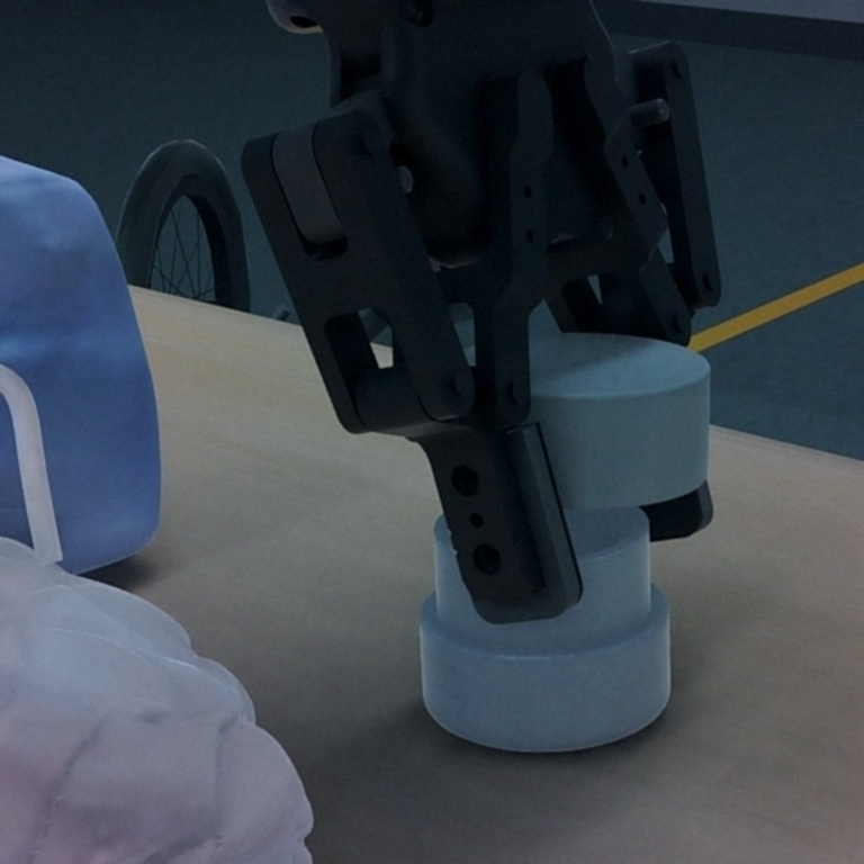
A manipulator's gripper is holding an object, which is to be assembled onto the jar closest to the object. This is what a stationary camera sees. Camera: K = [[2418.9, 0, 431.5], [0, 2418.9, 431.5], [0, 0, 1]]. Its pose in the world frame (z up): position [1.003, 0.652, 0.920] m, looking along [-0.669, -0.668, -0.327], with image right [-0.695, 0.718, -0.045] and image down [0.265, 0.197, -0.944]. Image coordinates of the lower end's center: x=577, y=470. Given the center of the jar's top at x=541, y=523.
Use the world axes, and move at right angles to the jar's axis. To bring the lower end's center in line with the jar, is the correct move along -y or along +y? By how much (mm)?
1.1 mm -y
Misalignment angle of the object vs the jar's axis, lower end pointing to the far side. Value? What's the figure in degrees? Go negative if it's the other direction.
-3.6
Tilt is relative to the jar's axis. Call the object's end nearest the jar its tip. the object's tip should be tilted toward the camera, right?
no
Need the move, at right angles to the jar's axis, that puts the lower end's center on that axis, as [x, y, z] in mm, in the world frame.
[10.5, -1.1, 0.0]
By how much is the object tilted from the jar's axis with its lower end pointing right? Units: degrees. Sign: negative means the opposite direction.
-2.1
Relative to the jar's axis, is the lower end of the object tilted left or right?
left
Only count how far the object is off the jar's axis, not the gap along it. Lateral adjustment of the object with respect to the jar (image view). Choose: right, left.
Left
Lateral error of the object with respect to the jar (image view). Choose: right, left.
Right
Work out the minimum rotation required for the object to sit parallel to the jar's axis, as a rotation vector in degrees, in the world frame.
[-1, 4, 0]
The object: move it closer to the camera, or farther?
Closer
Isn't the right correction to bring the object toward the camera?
Yes
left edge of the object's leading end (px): x=447, y=470
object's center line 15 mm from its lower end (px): x=578, y=400
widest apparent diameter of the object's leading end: 260 px
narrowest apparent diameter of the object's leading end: 74 px
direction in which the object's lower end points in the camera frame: [0.01, 0.96, 0.27]
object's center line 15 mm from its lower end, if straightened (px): x=575, y=401
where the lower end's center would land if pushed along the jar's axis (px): x=578, y=510
